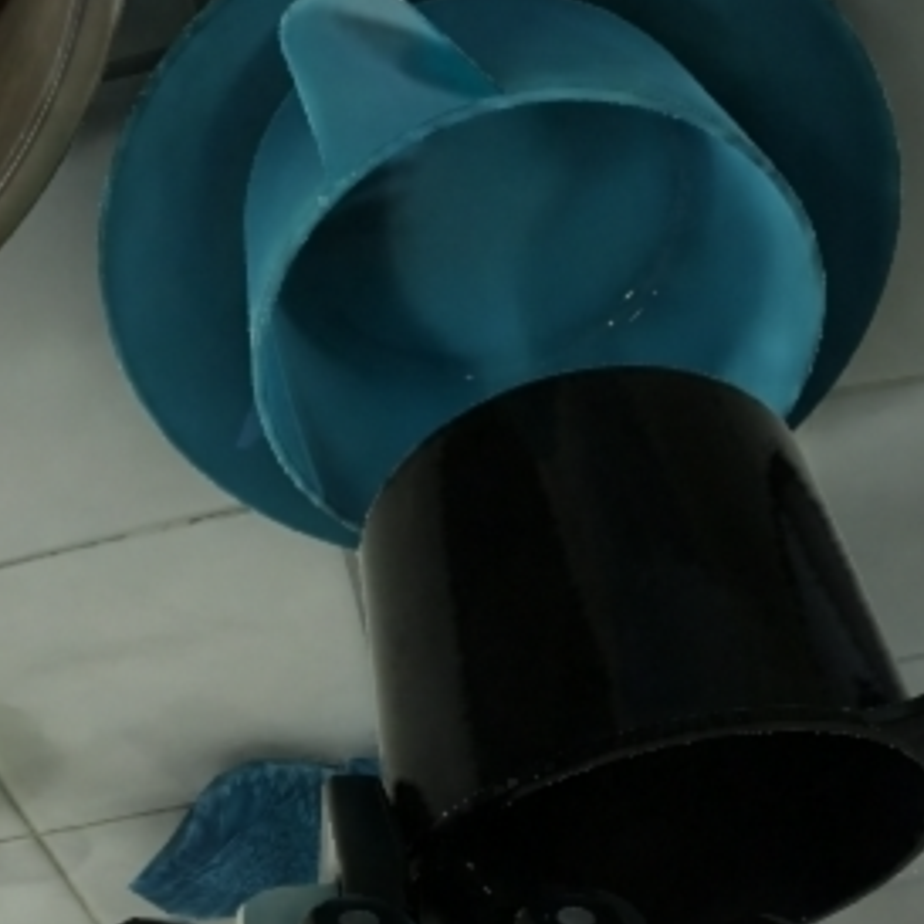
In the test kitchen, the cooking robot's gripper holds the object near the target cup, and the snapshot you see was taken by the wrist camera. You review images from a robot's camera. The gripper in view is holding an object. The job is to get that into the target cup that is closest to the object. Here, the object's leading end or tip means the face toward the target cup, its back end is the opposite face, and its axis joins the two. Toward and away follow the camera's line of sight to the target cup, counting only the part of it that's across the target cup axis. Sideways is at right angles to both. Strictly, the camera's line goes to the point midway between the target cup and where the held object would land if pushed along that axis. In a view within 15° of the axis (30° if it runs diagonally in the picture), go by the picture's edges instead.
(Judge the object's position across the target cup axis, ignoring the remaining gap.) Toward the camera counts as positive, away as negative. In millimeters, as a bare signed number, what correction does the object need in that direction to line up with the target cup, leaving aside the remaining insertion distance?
14.0
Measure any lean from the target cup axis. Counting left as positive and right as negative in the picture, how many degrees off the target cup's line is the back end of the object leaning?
2.7°
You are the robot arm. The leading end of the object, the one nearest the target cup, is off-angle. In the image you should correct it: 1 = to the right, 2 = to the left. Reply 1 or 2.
2
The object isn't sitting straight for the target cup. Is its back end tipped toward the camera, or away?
Away
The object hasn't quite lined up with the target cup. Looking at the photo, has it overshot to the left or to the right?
It has overshot to the left.
